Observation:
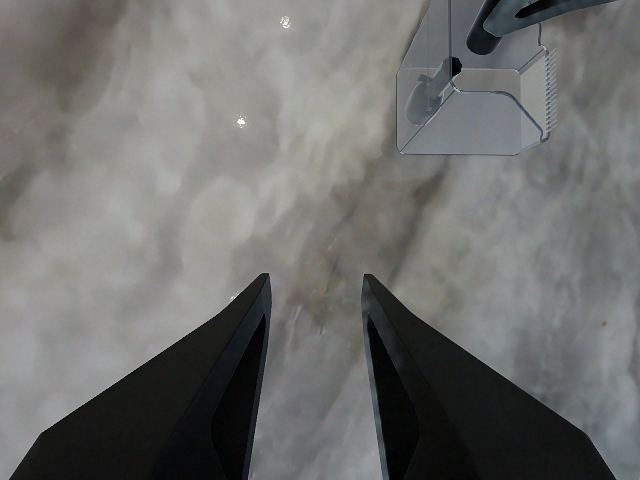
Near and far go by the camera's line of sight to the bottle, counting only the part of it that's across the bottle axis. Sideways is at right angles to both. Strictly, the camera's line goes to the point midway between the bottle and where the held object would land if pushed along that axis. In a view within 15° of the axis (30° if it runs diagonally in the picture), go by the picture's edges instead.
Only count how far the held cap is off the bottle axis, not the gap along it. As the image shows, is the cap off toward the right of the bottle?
Yes
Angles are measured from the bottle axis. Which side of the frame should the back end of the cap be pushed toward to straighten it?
Right
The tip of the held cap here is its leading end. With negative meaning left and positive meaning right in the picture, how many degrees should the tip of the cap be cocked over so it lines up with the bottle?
-10°
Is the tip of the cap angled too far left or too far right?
Too far right
